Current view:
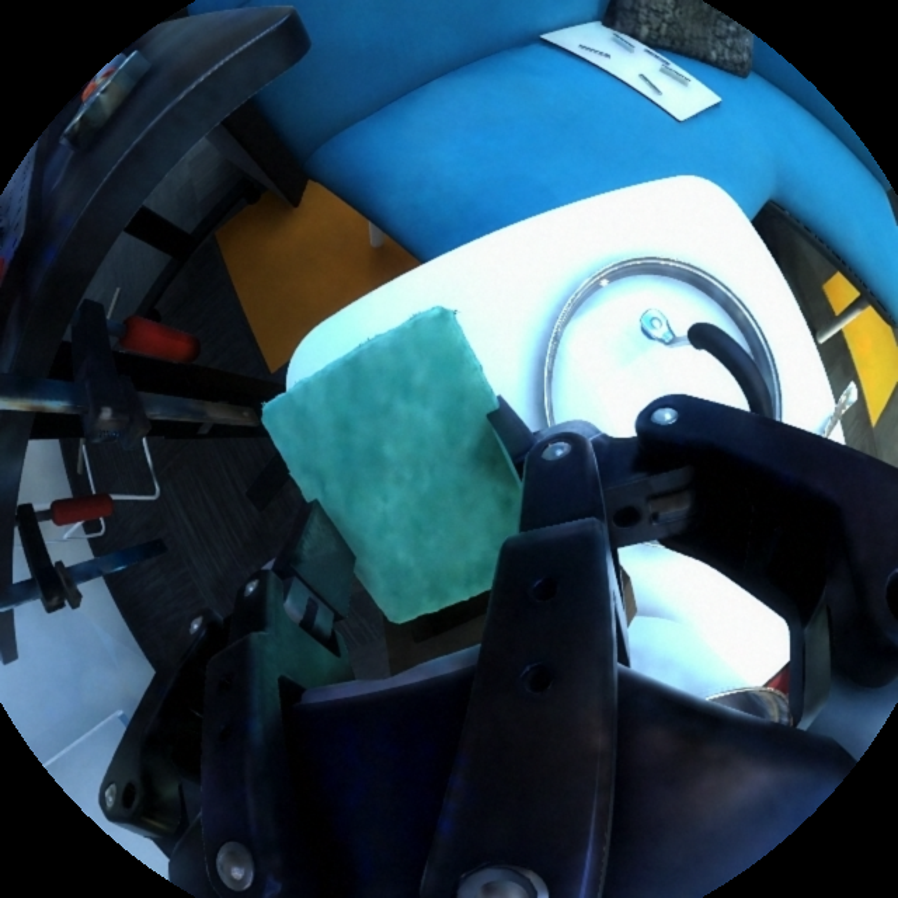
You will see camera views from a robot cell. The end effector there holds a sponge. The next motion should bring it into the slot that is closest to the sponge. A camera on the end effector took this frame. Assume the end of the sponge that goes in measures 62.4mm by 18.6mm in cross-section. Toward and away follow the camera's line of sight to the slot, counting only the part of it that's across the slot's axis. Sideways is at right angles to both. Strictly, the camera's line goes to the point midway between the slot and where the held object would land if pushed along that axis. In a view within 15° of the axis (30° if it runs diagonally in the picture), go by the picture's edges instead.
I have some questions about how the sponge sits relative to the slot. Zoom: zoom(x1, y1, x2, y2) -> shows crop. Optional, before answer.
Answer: zoom(180, 320, 640, 780)
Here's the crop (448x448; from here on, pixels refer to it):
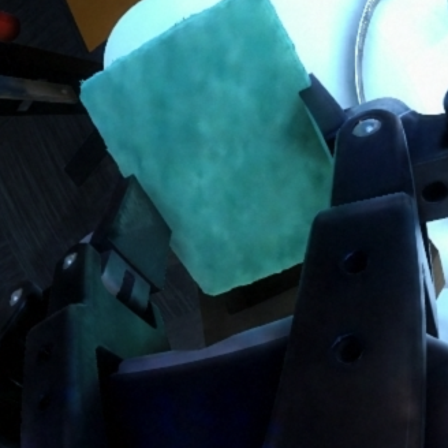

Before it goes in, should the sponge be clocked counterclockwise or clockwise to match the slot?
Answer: counterclockwise

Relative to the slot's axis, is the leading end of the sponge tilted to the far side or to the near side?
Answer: Near side

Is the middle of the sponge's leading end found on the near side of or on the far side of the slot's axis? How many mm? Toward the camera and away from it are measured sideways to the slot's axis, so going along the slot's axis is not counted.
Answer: Near side, 4.0 mm

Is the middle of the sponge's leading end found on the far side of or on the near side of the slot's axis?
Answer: Near side

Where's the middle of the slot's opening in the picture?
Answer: (295, 262)

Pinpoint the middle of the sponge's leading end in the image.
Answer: (288, 257)

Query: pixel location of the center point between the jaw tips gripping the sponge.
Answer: (228, 143)

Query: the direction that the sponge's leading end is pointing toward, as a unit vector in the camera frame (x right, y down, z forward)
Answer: [0.45, 0.87, 0.22]

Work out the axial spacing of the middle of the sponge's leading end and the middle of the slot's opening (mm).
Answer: 10.0 mm

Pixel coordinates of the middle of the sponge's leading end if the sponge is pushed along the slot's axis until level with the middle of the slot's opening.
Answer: (300, 269)
